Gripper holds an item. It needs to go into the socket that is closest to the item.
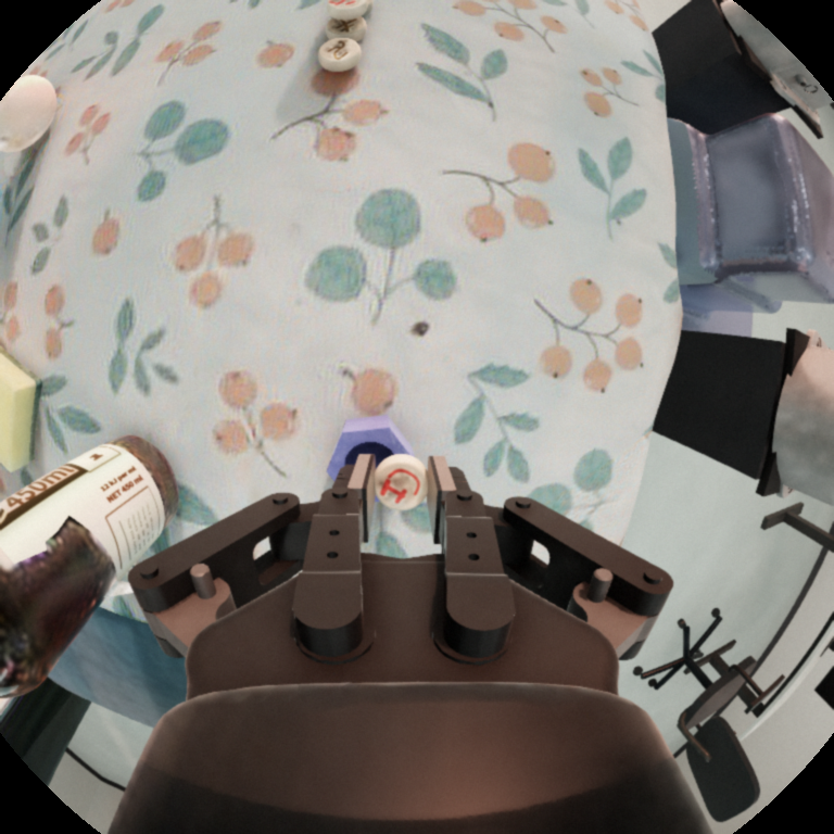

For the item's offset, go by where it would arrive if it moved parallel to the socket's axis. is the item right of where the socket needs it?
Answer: yes
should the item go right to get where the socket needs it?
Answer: no
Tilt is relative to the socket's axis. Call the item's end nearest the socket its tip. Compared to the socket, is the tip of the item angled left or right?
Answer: Right.
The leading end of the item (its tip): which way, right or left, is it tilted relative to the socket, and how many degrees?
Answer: Right, 5°
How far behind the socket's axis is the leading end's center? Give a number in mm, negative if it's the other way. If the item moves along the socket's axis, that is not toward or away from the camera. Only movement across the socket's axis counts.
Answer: 1
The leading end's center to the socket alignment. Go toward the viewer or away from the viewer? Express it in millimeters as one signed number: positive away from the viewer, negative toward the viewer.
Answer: -1
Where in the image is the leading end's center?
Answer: (401, 477)
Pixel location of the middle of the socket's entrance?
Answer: (370, 467)
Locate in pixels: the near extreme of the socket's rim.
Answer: (368, 441)
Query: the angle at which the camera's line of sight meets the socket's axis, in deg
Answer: 22°
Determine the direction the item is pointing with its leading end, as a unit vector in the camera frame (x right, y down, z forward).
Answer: [-0.03, -0.24, 0.97]
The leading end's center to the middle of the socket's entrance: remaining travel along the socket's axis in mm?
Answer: 12 mm
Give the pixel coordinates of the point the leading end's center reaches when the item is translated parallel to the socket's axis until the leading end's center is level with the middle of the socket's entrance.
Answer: (399, 467)
